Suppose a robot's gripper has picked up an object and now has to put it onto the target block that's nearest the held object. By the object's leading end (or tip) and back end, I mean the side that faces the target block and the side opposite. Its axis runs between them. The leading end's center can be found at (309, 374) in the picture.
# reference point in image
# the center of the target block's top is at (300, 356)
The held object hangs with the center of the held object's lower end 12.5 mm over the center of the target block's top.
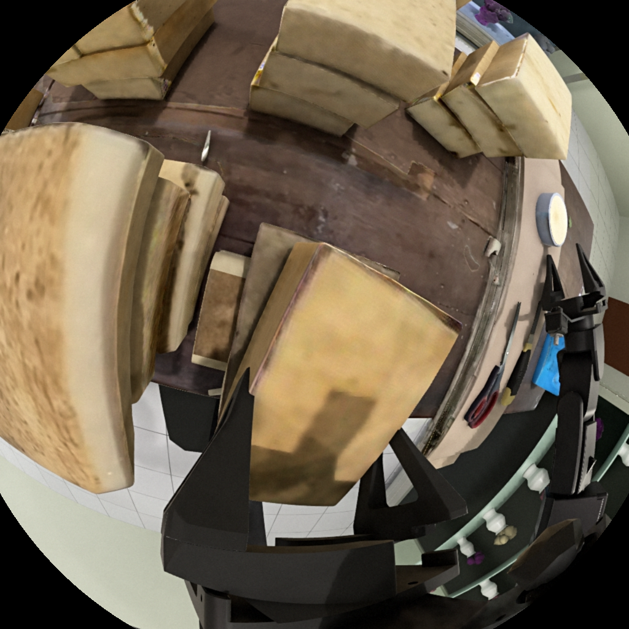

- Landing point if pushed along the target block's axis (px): (305, 364)

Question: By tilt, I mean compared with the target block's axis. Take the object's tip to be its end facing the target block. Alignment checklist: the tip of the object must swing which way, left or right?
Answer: right

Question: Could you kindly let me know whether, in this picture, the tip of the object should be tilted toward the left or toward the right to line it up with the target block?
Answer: The tip should be tilted toward the right.
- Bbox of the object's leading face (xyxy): [211, 238, 411, 457]
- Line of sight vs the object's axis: 32.9 degrees

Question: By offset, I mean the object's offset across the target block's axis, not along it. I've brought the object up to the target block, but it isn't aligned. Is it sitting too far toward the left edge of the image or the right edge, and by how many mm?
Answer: The right edge, 1.5 mm

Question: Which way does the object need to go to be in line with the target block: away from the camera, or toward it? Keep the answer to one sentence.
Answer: It needs to go toward the camera.

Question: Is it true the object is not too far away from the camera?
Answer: No
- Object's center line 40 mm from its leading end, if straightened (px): (324, 415)

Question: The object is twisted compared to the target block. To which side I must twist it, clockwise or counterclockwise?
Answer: Counterclockwise
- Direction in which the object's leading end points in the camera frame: [-0.25, -0.28, 0.93]
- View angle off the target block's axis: 28.6 degrees
